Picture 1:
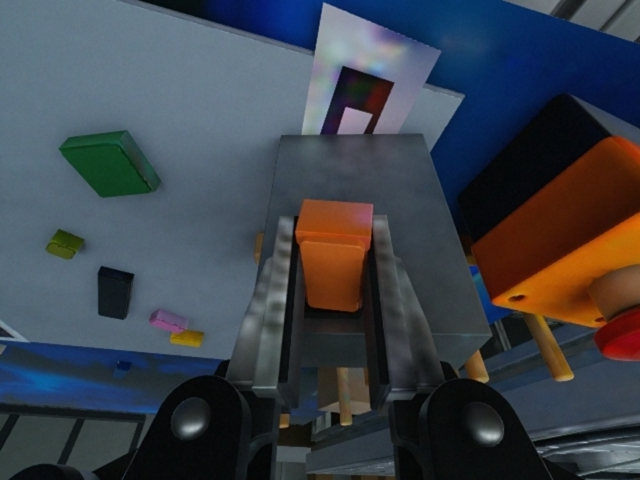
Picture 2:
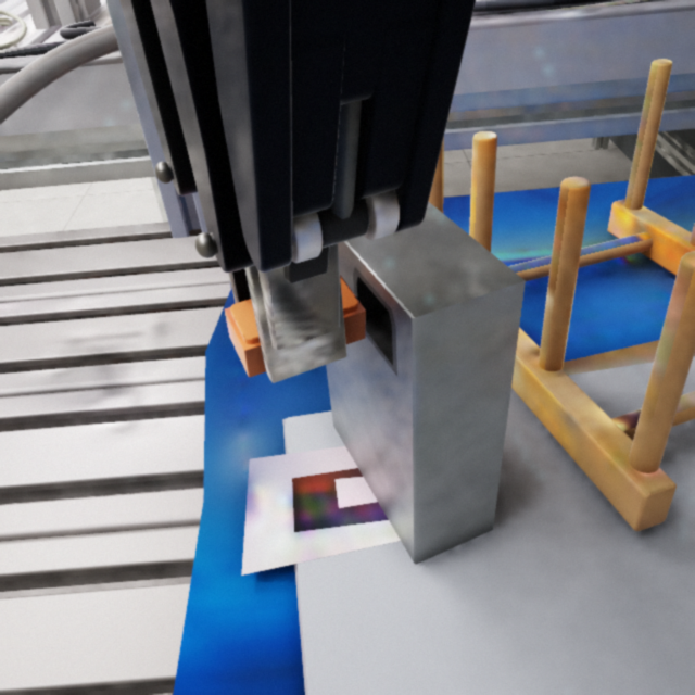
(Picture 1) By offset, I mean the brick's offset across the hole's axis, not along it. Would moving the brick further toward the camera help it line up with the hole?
No
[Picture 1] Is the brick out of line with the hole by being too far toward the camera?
Yes
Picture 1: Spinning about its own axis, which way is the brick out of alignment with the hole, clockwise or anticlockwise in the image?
It's out clockwise.
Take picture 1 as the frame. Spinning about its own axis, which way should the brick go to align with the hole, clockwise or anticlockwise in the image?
It should go anticlockwise.
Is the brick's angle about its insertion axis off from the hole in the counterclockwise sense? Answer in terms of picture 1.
No.
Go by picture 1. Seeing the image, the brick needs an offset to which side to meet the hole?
The left
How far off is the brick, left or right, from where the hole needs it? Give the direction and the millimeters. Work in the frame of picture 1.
3.8 mm right
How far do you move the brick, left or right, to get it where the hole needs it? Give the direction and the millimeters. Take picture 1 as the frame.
3.8 mm left
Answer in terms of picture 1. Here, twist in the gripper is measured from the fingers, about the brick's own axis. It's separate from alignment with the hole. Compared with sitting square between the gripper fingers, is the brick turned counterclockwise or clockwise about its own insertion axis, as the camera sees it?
Clockwise
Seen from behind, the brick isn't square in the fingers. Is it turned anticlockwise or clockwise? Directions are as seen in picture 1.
clockwise
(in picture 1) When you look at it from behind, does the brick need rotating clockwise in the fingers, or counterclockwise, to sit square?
counterclockwise
